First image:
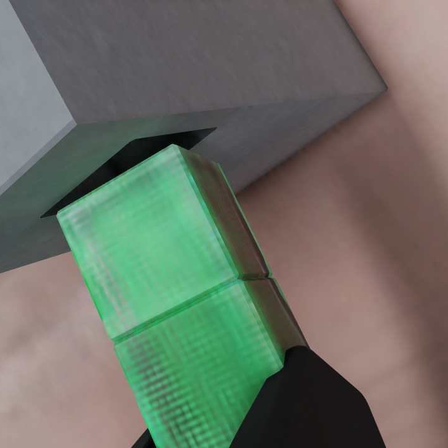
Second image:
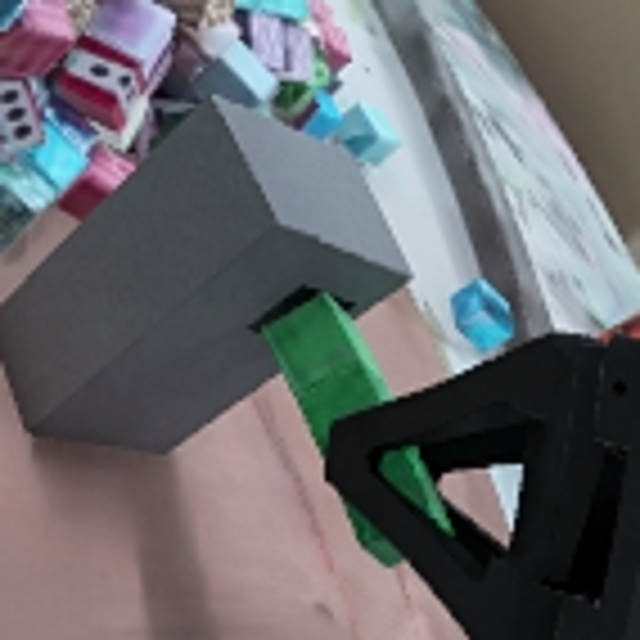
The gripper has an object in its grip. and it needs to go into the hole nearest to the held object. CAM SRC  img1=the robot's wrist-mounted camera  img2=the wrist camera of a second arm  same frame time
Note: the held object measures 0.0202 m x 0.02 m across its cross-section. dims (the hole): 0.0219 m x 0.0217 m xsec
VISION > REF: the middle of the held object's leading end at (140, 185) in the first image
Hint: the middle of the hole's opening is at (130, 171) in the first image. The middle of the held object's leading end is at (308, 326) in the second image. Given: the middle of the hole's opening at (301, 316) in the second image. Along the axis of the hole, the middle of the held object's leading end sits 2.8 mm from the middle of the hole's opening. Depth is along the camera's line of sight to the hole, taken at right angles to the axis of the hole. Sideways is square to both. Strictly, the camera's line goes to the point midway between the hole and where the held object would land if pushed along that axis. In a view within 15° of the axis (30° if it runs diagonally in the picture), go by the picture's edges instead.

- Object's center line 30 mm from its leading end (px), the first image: (227, 372)
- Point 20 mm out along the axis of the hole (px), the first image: (194, 288)
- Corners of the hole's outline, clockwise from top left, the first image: (37, 218), (132, 139), (219, 126), (128, 196)
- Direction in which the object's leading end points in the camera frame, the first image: [-0.42, -0.89, 0.20]
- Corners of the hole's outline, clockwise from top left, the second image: (244, 329), (302, 284), (357, 304), (299, 345)
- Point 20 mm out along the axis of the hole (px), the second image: (330, 387)
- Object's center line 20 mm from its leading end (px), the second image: (342, 393)
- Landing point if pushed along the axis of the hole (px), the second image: (304, 316)
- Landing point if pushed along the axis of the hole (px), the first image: (132, 169)
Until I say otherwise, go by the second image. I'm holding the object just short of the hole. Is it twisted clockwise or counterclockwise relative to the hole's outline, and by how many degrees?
Clockwise, 19 degrees.
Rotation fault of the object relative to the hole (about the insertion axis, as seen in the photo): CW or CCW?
CW
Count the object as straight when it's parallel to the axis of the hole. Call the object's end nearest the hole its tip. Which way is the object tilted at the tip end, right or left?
Left
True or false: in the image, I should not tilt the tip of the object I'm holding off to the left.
True
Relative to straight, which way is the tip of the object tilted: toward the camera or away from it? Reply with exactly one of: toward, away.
away
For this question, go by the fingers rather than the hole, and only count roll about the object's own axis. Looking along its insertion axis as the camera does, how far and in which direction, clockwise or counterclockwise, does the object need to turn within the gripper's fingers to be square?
It needs to turn 18° counterclockwise in the fingers.
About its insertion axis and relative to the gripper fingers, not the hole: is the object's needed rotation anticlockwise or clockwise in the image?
anticlockwise
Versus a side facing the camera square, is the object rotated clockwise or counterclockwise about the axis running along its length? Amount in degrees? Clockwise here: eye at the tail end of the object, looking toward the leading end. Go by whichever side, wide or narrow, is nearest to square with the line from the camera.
Can't tell exactly from this view: probably between 4 degrees clockwise and 24 degrees counterclockwise. I'd look again from closer, or from another side.
